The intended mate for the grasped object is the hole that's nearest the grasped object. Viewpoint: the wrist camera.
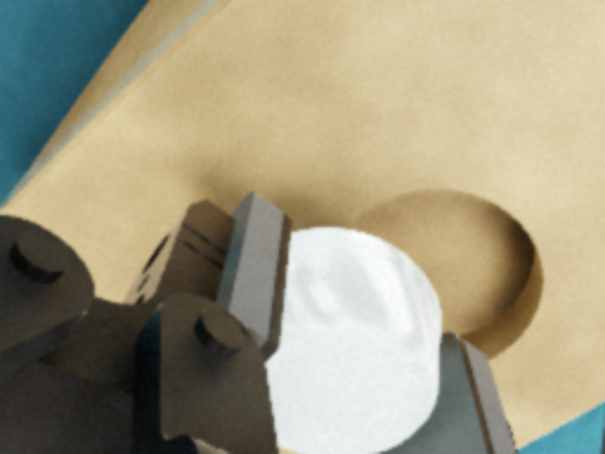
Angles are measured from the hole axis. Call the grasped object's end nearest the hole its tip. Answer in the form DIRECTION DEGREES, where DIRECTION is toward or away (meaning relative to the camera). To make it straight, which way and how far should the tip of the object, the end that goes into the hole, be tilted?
away 3
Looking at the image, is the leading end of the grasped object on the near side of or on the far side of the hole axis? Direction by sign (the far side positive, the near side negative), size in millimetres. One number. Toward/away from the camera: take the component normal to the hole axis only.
-4
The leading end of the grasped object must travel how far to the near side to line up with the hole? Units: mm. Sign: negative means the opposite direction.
-4
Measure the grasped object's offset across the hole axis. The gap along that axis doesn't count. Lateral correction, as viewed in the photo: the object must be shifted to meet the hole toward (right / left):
Right
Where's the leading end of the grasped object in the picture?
[336, 313]
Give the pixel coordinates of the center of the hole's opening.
[433, 288]
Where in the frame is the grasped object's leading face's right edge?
[442, 319]
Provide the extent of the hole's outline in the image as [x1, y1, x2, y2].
[322, 189, 543, 373]
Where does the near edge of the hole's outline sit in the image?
[437, 189]
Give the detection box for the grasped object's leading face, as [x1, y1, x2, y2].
[233, 224, 441, 388]
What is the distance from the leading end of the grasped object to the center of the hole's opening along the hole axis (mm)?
13 mm
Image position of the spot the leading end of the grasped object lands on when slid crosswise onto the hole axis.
[435, 334]
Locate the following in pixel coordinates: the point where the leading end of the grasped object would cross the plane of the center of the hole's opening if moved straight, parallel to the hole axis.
[341, 268]
